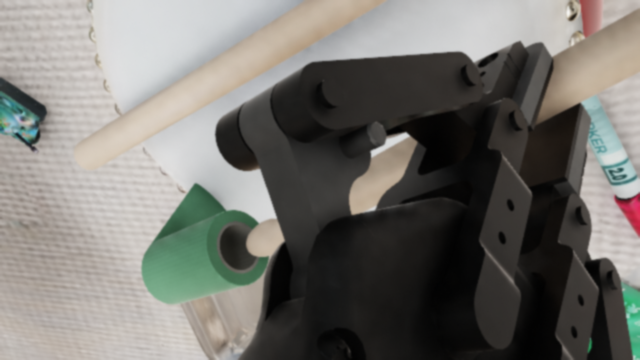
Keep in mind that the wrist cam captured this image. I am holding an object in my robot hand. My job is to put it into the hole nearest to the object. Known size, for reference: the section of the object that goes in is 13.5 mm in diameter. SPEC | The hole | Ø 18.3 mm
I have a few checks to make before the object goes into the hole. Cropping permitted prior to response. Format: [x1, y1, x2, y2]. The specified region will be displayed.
[190, 210, 290, 310]
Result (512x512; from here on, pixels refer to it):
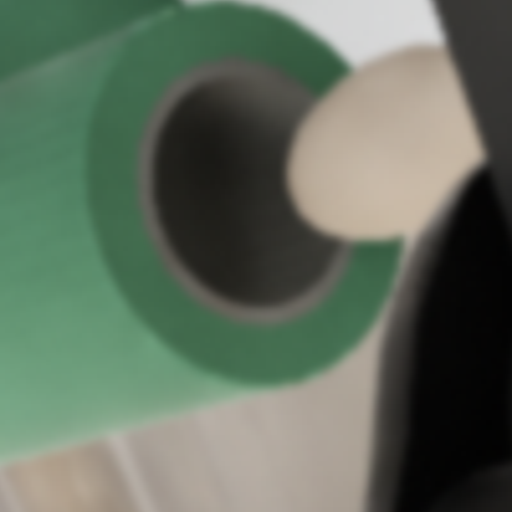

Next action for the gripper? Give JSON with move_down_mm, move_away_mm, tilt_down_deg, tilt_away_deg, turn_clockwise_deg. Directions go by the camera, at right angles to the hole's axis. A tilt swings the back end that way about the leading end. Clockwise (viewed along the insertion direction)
{"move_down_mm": -1.8, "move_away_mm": -1.9, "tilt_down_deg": 7, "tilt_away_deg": -13, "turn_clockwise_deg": 0}
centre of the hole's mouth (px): x=251, y=189
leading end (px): x=310, y=194
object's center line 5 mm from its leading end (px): x=355, y=169
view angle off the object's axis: 51°
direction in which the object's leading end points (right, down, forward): [-0.75, 0.43, 0.50]
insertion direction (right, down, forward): [-0.67, 0.28, 0.69]
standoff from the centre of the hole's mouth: 4.3 mm
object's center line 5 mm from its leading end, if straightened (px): x=349, y=180
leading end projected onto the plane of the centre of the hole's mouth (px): x=277, y=205
